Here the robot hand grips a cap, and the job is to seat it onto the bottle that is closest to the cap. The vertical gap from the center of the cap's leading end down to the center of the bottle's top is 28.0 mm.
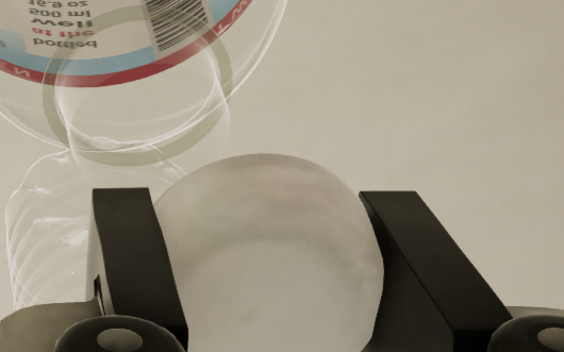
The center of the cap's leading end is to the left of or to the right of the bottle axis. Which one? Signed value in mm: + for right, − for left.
7.7
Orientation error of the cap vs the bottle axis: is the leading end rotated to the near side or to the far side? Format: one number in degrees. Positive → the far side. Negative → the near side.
5
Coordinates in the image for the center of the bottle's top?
[149, 131]
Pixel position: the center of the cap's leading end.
[251, 248]
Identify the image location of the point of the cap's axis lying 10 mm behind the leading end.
[266, 302]
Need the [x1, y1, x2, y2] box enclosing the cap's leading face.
[134, 150, 370, 338]
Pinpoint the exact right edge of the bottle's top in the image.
[228, 106]
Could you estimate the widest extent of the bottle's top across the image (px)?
163
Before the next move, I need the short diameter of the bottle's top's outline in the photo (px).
128
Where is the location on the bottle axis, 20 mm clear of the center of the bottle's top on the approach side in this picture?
[177, 225]
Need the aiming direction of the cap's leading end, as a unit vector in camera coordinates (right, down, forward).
[-0.01, -0.51, 0.86]
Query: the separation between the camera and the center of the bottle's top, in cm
19.2 cm
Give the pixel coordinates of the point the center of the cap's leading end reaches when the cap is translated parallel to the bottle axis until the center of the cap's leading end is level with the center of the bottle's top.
[203, 114]
